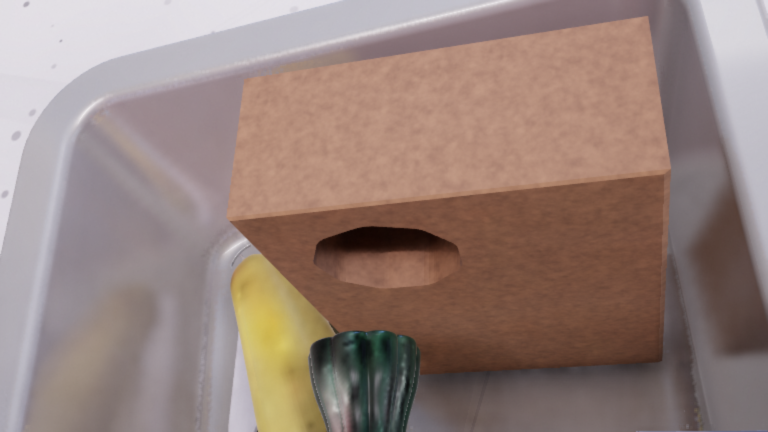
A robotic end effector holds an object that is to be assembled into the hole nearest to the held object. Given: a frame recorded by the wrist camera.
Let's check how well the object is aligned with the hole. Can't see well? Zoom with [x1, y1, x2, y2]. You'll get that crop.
[250, 122, 560, 432]
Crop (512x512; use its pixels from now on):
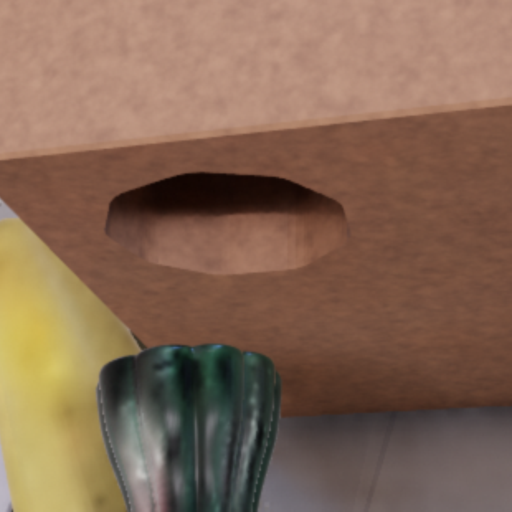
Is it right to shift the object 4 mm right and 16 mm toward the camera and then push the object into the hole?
Yes. It's already straight, so go ahead.
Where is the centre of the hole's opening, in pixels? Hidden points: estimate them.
(226, 227)
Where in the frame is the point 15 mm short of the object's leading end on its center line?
(186, 488)
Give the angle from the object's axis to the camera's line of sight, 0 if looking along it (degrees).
72 degrees
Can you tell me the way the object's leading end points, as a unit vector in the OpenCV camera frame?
[0.02, -0.89, 0.46]
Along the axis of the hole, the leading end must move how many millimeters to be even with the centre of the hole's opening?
12 mm
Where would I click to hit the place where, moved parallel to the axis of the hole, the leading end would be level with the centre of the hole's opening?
(193, 278)
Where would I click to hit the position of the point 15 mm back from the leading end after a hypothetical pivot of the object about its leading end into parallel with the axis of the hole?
(185, 488)
